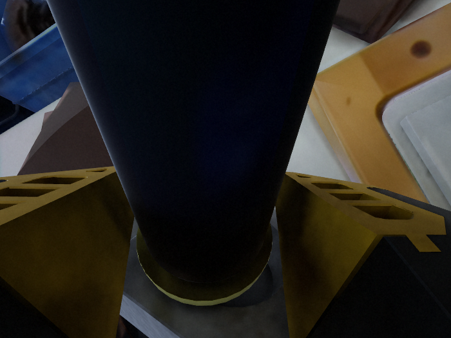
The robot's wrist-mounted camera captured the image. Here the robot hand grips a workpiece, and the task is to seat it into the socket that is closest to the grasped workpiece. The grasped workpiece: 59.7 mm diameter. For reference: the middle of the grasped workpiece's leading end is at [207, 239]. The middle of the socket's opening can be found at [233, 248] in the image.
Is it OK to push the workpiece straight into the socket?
No. Swing the workpiece's tail end 2.3° to the right and 12.4° away from the viewer, pivoting on its leading end. Shift the workpiece 1.37 cm to the right and 0.37 cm away from the viewer. Then guide it straight in.
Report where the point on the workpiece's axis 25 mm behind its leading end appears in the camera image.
[206, 211]
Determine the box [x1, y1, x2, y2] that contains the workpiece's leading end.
[141, 189, 268, 305]
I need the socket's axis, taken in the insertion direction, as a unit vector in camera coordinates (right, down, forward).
[-0.19, 0.68, 0.71]
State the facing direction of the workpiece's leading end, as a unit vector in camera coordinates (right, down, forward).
[-0.13, 0.52, 0.84]
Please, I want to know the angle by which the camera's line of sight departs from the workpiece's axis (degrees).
24.9
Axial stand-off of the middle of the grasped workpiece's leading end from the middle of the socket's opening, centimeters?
0.87 cm
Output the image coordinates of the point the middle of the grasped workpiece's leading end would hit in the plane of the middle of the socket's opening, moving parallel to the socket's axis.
[206, 249]
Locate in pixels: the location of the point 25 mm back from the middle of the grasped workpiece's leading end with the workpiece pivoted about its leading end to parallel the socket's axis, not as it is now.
[212, 202]
